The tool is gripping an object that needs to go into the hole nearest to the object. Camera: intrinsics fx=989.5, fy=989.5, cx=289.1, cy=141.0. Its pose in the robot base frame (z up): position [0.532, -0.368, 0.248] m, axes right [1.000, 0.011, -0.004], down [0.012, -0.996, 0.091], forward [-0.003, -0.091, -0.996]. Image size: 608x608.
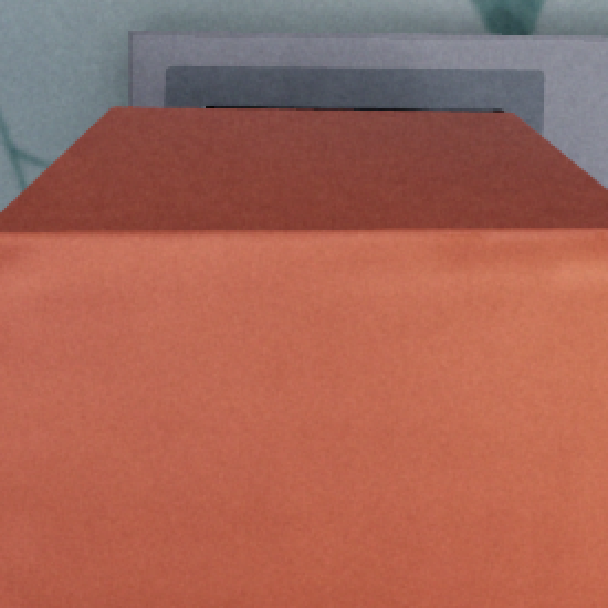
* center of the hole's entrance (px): (344, 273)
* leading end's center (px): (300, 320)
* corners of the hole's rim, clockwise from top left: (189, 105), (506, 109), (495, 437), (188, 433)
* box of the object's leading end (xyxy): [92, 105, 516, 517]
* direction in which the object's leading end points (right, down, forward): [0.01, -0.21, 0.98]
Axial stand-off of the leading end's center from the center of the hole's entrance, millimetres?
Hard to tell from nearly end-on: probably 42 to 65 mm. A side view would help.
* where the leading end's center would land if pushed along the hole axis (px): (299, 251)
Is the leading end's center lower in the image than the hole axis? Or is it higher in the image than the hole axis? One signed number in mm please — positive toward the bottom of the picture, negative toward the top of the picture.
-5.2
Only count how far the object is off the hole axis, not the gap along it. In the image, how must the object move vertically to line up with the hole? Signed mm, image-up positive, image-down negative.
-5.2 mm
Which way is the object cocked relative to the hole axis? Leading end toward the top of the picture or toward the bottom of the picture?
up
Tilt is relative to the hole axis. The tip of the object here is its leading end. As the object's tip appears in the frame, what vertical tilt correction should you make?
Tip tilted down
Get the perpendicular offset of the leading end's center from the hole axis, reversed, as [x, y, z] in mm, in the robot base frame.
[10.3, -5.0, 0.0]
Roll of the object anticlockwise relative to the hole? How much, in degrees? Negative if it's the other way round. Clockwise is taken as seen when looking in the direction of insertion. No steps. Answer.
-0.1
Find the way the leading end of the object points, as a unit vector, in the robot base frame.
[0.00, 0.12, -0.99]
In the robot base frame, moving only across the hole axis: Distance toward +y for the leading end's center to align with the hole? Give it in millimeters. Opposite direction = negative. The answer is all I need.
-5.0
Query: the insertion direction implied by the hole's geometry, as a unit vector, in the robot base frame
[0.00, 0.00, -1.00]
